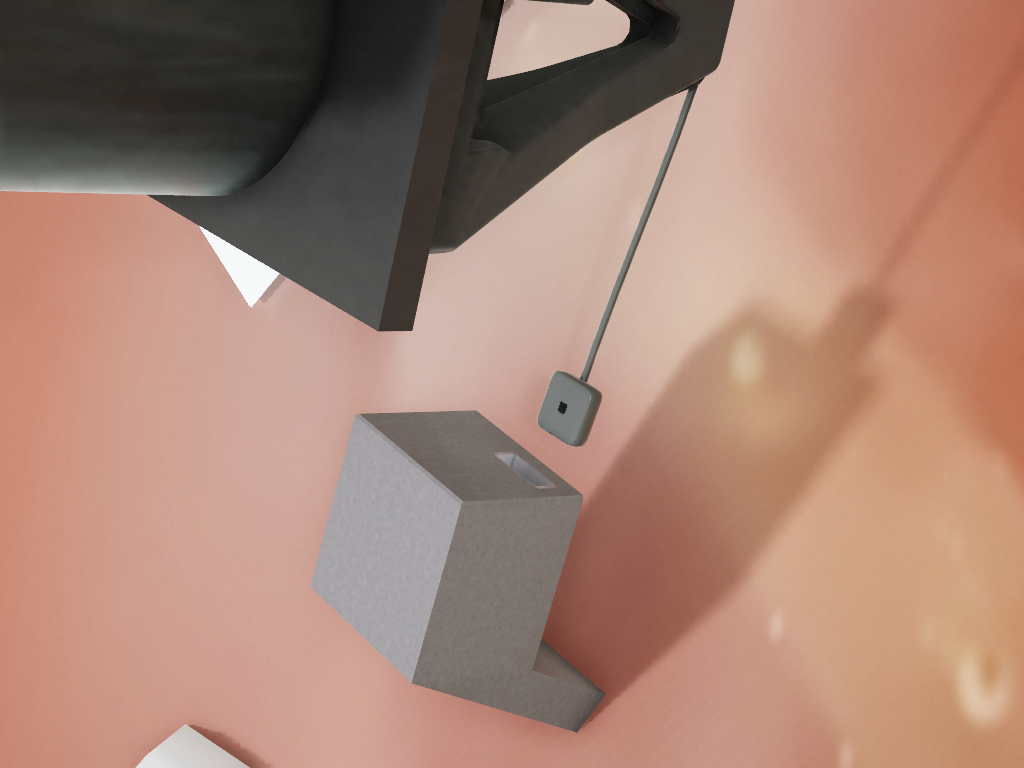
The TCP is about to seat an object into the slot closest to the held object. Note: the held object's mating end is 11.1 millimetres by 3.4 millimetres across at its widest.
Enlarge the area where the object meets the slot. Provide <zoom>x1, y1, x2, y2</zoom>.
<zoom>340, 220, 730, 610</zoom>
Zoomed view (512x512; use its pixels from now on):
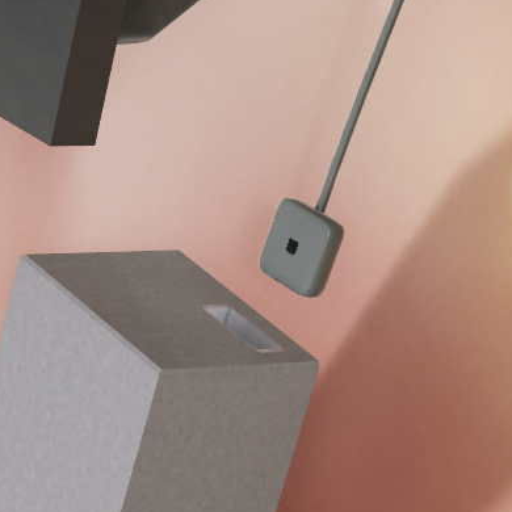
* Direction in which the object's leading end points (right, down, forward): [-0.34, 0.91, 0.23]
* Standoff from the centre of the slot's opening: 7.9 mm
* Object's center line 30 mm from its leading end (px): (365, 78)
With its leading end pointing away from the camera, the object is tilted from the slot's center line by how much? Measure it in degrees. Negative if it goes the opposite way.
-7
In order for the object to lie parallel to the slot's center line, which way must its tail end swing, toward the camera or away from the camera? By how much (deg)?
Toward, 7°
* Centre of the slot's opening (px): (242, 328)
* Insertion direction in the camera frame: [-0.25, 0.90, 0.35]
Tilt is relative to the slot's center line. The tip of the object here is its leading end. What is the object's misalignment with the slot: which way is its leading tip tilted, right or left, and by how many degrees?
Left, 4 degrees
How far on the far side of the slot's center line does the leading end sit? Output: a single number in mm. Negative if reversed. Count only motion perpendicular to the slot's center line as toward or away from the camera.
-0.7
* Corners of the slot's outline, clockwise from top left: (203, 308), (230, 307), (281, 348), (255, 349)
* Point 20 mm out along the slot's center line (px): (281, 193)
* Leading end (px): (287, 285)
